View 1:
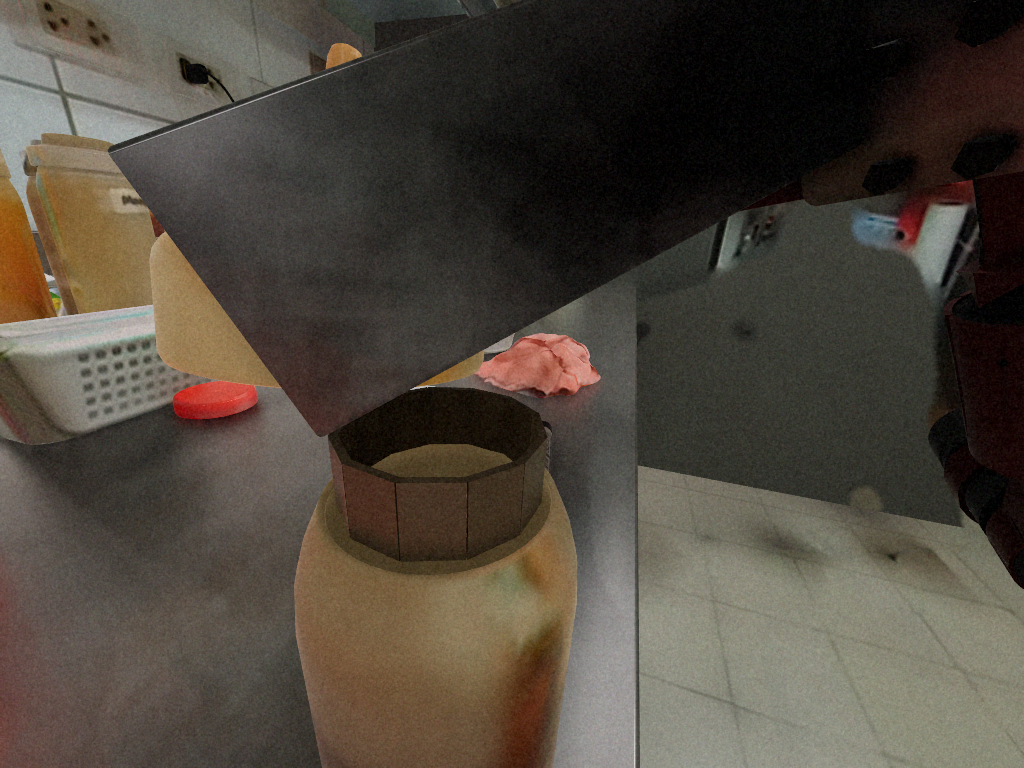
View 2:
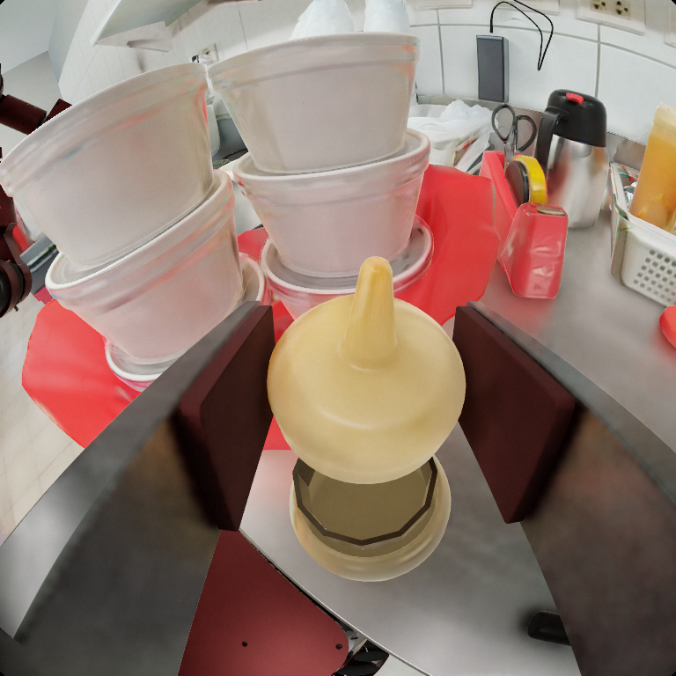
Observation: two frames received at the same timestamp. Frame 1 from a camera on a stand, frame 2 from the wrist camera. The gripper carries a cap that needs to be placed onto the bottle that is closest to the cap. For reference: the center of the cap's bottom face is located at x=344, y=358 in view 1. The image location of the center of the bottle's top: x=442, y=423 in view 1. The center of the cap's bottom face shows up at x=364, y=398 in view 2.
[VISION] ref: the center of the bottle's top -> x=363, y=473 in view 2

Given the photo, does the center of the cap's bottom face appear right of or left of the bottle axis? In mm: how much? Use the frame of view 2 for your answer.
3 mm right

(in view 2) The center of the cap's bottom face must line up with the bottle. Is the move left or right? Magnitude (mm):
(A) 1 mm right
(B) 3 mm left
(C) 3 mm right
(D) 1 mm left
B

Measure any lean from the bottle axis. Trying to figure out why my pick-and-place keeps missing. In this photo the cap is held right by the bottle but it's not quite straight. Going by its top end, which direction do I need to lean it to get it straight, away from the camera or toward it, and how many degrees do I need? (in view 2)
Away from the camera, 6°

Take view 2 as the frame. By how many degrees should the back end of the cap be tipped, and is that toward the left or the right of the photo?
6°, toward the left.

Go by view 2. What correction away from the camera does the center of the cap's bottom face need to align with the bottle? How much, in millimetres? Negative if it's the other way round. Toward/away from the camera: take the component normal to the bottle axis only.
-14

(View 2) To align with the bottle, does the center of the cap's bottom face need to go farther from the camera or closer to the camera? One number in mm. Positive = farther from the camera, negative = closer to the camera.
-14
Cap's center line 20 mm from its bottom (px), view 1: x=345, y=219
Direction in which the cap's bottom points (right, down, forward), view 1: [-0.10, 0.97, 0.21]
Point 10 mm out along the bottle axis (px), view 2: x=360, y=459
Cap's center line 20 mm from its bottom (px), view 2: x=369, y=350
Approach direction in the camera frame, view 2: [0.14, 0.67, 0.73]
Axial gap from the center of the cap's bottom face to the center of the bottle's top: 12 mm
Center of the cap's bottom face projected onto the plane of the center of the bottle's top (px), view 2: x=368, y=421
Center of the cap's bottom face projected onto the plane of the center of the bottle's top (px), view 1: x=351, y=430

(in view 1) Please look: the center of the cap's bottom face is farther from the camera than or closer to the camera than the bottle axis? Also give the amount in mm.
0 mm
